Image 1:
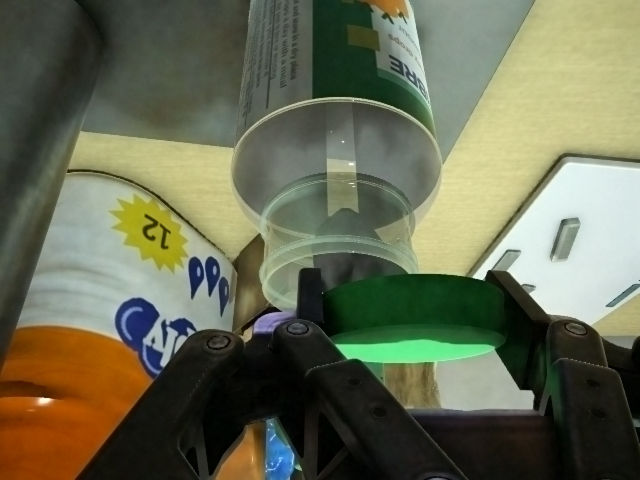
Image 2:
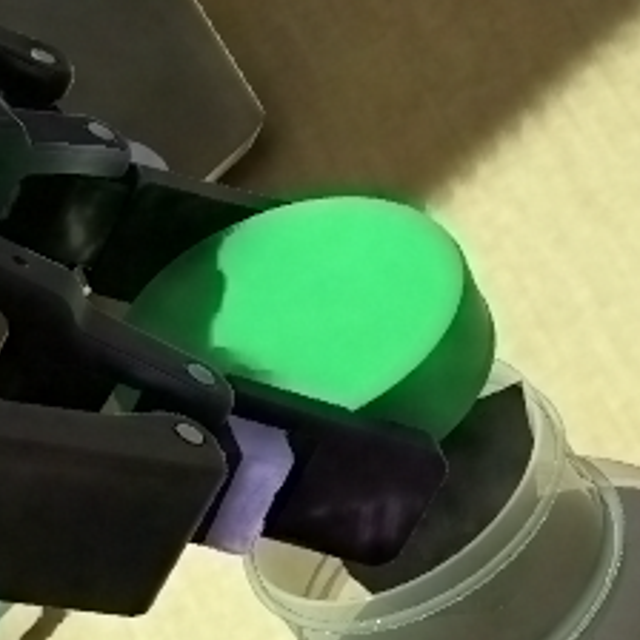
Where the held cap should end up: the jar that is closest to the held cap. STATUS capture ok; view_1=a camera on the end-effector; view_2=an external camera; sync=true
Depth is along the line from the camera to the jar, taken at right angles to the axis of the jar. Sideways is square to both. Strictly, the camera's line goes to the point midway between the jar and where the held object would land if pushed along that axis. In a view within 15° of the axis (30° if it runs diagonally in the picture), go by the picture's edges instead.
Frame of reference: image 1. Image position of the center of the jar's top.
(339, 291)
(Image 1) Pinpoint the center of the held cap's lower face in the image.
(407, 304)
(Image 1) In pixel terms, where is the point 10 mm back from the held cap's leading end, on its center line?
(409, 335)
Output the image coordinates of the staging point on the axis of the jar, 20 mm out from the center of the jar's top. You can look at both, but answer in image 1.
(340, 348)
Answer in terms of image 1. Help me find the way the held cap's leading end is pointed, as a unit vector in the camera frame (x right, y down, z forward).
[0.00, -0.92, 0.40]
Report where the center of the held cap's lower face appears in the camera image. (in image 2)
(312, 381)
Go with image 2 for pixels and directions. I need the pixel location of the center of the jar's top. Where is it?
(388, 475)
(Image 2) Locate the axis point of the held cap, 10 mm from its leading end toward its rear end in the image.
(292, 333)
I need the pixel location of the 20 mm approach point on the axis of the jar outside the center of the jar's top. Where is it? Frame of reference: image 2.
(329, 388)
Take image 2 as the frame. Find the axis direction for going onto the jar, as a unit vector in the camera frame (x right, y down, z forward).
[0.42, 0.63, 0.65]
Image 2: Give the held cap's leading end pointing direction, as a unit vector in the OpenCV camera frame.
[0.28, 0.70, 0.66]
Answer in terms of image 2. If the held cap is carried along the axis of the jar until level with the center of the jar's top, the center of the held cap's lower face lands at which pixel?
(331, 409)
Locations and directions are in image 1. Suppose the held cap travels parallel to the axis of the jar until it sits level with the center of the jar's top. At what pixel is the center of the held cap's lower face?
(405, 286)
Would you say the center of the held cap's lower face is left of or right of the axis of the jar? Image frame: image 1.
Right
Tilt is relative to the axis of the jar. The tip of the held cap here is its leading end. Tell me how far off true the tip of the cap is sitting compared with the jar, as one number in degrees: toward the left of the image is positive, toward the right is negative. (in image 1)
-2°
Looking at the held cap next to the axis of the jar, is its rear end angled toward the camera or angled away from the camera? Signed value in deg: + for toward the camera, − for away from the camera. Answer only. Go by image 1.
-9
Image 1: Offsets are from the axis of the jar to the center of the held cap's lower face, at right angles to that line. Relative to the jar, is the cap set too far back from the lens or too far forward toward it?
Too far forward toward the lens, 1 mm.
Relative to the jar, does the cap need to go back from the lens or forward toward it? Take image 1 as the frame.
Back from the lens, 1 mm.
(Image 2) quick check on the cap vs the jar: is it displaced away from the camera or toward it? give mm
away from the camera, 22 mm
